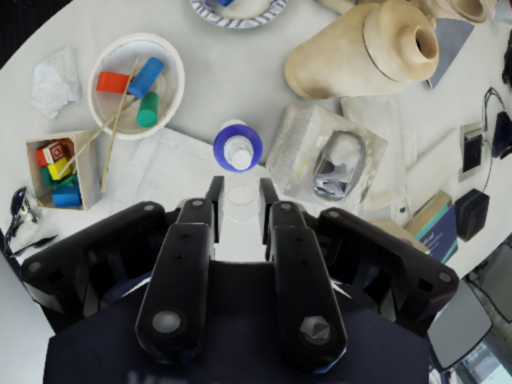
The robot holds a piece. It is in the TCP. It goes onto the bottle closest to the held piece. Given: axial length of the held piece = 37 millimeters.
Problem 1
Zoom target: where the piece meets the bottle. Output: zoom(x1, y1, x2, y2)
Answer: zoom(200, 140, 300, 240)
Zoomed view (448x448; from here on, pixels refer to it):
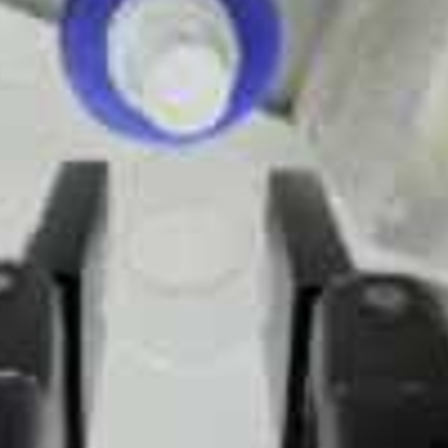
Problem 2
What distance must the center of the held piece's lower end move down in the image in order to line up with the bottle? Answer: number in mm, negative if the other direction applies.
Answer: -14
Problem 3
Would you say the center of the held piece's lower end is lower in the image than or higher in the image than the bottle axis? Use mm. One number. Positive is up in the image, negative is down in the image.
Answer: -14
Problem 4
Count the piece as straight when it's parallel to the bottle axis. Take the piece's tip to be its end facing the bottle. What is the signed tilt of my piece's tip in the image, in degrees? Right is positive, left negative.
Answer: 3°
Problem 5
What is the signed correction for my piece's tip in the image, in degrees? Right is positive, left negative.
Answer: -3°
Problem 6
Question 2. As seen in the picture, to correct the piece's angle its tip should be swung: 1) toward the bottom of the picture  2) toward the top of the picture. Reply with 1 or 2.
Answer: 2
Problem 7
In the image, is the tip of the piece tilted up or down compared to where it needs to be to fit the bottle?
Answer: down
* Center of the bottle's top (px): [185, 90]
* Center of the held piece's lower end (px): [183, 221]
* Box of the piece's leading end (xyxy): [108, 146, 258, 294]
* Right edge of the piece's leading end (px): [259, 219]
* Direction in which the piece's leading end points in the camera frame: [-0.07, -0.22, 0.97]
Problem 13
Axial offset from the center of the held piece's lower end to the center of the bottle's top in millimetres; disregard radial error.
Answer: Unclear from nearly end-on: roughly 16 to 35 mm. A look from the side would help.
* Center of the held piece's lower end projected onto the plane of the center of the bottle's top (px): [174, 168]
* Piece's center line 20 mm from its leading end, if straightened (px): [192, 271]
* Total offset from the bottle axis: 14 mm
